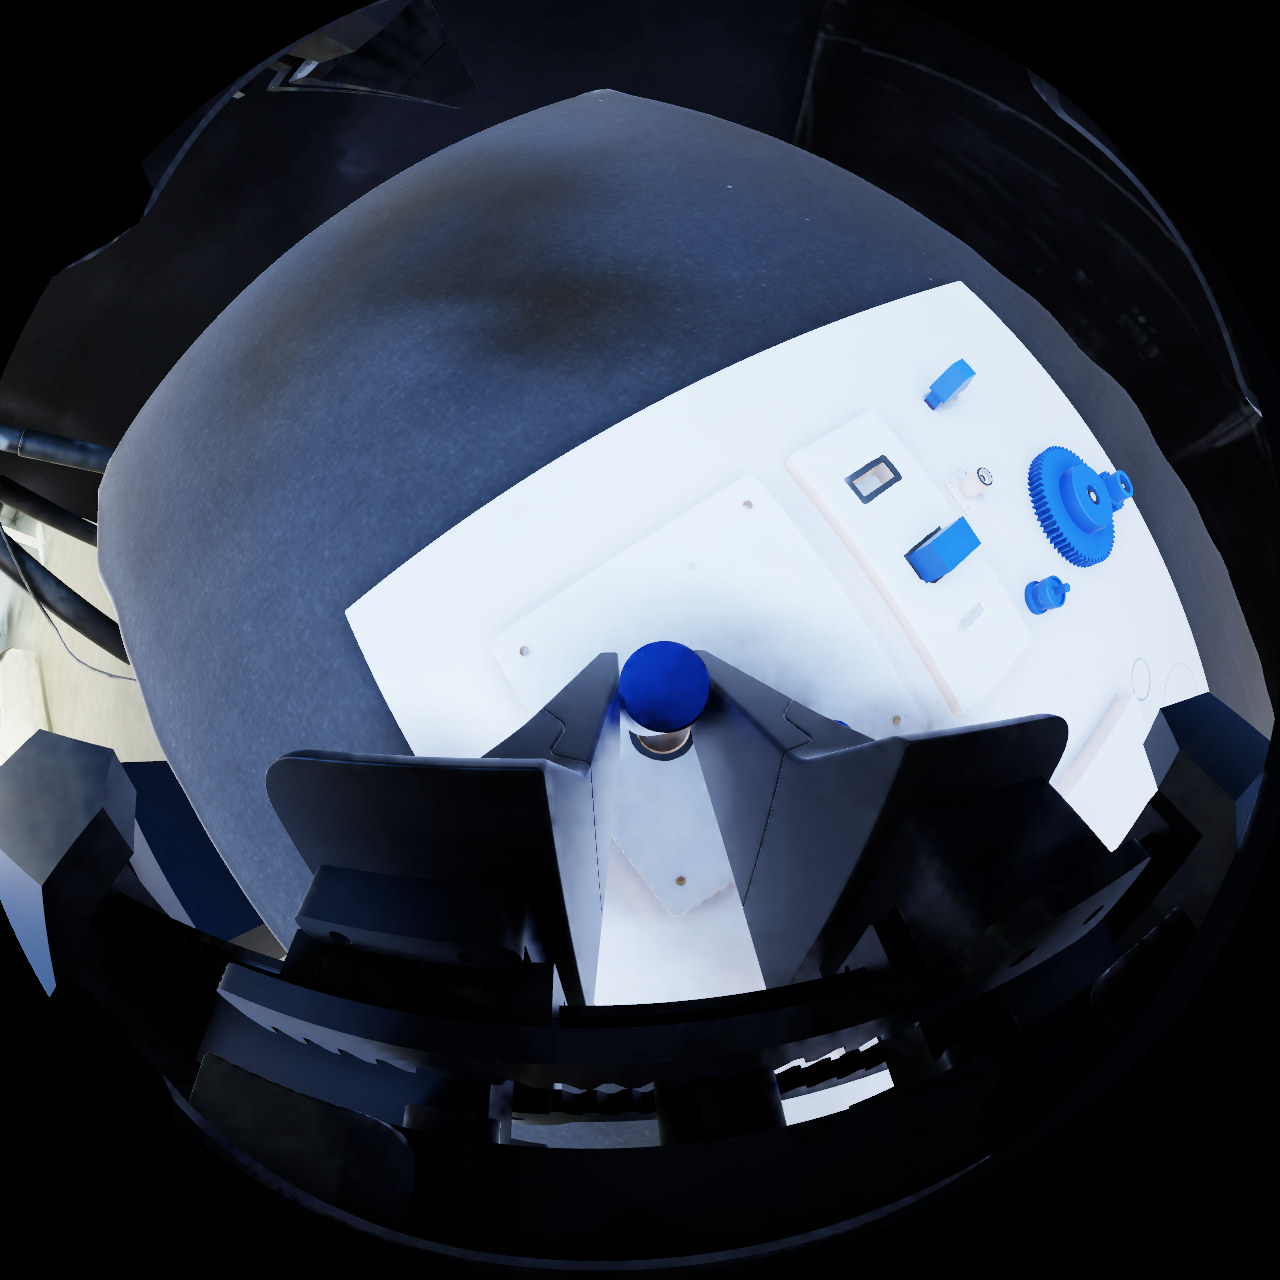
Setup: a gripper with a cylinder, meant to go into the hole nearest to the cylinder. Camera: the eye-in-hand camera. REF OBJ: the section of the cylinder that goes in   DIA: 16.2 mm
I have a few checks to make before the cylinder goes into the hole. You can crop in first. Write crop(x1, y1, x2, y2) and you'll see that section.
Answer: crop(570, 630, 720, 780)
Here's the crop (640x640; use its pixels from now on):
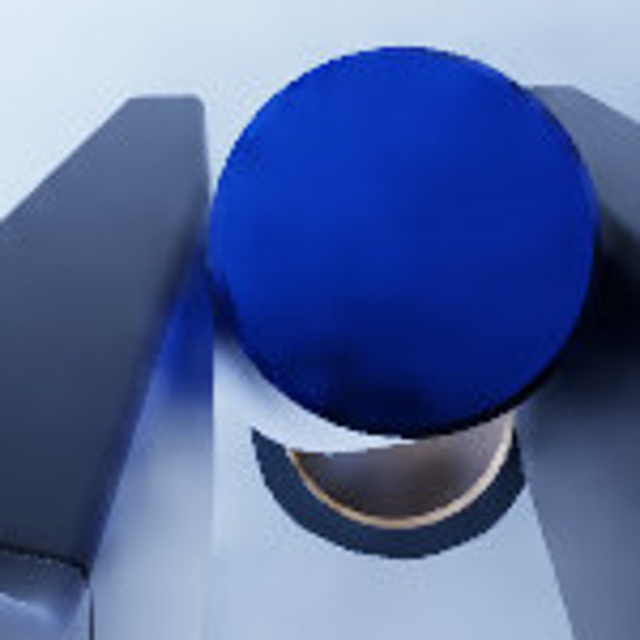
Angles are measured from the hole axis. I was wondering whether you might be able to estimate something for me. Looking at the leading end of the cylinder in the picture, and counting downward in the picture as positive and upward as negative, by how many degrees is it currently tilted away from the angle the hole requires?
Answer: +4°
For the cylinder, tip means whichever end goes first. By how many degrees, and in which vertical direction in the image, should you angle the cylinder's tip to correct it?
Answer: 4° up
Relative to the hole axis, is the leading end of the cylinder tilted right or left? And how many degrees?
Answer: 4° left
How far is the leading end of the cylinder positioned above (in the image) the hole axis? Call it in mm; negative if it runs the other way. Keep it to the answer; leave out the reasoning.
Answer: 6.1
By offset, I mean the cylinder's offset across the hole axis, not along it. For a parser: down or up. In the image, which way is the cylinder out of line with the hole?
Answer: up
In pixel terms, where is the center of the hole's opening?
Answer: (398,412)
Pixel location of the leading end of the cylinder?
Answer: (328,328)
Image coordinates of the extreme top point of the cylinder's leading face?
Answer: (327,204)
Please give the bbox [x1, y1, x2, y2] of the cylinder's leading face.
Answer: [204, 205, 452, 452]
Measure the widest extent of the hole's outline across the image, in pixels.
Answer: 235
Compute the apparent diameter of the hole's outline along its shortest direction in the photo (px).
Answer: 230
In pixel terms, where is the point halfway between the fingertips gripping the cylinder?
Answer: (321,185)
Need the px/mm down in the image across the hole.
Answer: 13.6
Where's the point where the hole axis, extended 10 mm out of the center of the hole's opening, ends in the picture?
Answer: (402,418)
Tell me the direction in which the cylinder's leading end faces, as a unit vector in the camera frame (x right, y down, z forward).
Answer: [-0.05, 0.21, 0.98]
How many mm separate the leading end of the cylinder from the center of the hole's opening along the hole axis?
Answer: Unclear when looking along the axis: about 11 to 27 mm. A side view would help.
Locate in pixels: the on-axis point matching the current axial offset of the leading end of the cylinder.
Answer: (406,422)
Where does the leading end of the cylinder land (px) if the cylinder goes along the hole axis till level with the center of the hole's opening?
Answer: (329,329)
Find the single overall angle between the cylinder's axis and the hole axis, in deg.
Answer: 6
